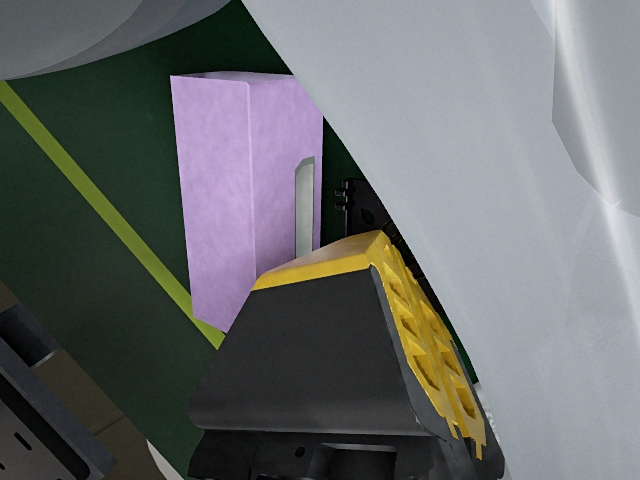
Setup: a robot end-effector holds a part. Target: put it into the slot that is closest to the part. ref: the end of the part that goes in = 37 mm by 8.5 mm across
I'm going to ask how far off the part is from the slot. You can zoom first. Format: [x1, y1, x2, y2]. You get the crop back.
[240, 90, 470, 320]
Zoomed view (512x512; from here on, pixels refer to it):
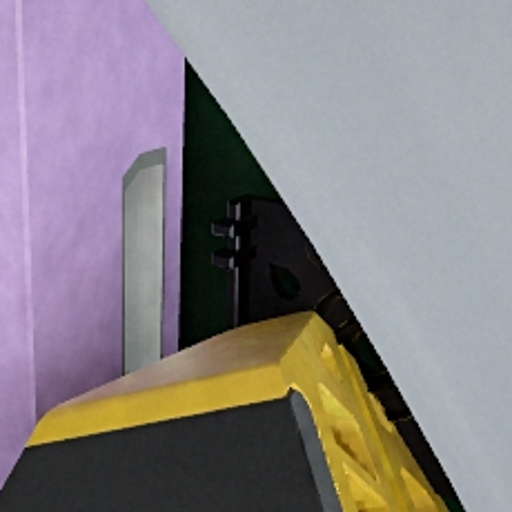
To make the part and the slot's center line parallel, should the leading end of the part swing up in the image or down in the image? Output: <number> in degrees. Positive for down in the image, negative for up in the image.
-1.2
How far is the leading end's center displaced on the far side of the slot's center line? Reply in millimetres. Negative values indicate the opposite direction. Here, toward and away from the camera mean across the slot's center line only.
-6.7
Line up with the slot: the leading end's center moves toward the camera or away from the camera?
away
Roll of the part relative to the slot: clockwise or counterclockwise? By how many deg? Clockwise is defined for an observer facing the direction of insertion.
counterclockwise, 0.9°
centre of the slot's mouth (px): (143, 286)
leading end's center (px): (226, 322)
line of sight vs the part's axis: 59.9°
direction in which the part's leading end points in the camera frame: [-0.81, -0.22, 0.54]
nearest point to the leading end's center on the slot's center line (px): (251, 315)
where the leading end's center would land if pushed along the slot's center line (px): (116, 292)
